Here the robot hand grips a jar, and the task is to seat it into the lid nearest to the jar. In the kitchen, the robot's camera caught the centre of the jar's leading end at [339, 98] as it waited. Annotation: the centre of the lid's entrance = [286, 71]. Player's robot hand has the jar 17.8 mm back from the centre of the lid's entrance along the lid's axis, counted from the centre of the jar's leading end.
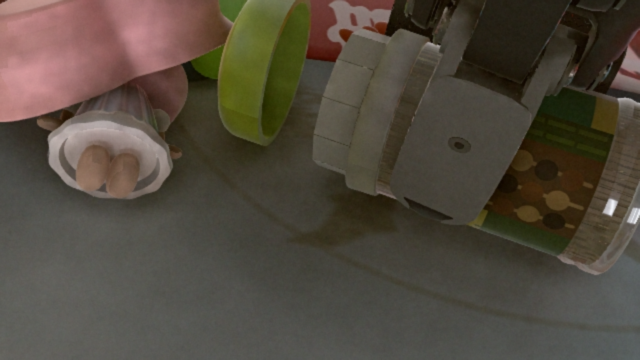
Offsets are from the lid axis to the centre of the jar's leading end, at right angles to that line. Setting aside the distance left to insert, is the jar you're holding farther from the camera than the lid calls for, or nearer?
Nearer
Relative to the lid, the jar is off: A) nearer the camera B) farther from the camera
A
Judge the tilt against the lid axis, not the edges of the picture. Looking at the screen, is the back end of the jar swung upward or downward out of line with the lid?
downward
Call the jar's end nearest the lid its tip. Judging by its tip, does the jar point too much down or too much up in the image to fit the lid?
up
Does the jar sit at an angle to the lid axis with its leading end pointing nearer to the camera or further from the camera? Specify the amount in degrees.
5° further
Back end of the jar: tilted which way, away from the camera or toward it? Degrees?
Toward the camera, 5°
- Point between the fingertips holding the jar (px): [441, 168]
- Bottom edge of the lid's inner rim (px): [267, 138]
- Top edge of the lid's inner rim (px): [305, 3]
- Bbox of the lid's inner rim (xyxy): [261, 2, 308, 138]
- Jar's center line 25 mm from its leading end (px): [431, 128]
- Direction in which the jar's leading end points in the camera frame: [-0.92, -0.33, 0.20]
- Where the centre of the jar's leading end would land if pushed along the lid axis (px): [276, 79]
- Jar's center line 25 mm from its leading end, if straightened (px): [432, 125]
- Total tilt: 5°
